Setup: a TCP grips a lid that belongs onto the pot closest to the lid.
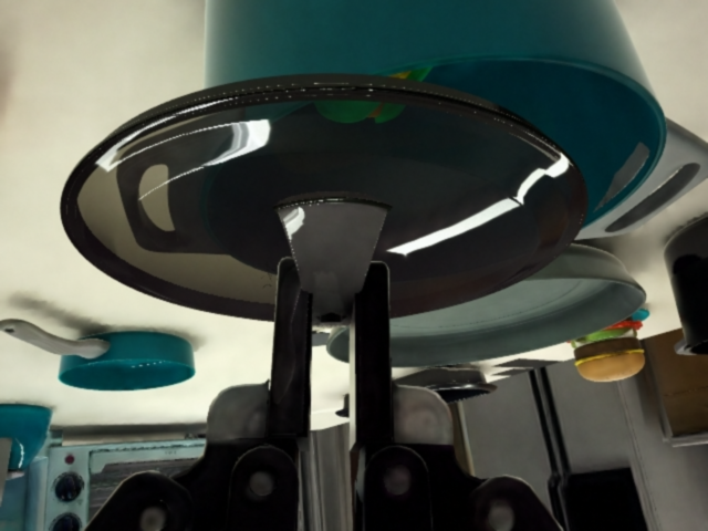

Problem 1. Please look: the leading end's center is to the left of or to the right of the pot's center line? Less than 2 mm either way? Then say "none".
Left
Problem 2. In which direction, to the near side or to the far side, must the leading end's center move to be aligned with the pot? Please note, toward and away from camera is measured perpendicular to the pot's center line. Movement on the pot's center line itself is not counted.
Far side
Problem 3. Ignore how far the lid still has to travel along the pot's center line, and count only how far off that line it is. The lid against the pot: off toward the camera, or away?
toward the camera
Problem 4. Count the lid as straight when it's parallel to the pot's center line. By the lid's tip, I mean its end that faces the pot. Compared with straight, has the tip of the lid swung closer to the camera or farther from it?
farther
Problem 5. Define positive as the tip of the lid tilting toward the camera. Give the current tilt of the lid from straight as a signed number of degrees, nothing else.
-2
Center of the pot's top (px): [427, 208]
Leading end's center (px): [329, 230]
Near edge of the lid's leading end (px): [278, 73]
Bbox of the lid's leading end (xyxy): [77, 71, 569, 306]
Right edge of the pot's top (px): [652, 174]
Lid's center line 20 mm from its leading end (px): [331, 311]
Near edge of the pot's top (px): [431, 60]
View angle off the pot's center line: 65 degrees
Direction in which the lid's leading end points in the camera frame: [-0.04, -0.92, 0.39]
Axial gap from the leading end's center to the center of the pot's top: 8 mm
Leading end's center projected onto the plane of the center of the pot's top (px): [326, 200]
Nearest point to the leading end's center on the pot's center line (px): [432, 236]
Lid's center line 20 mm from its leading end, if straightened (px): [338, 312]
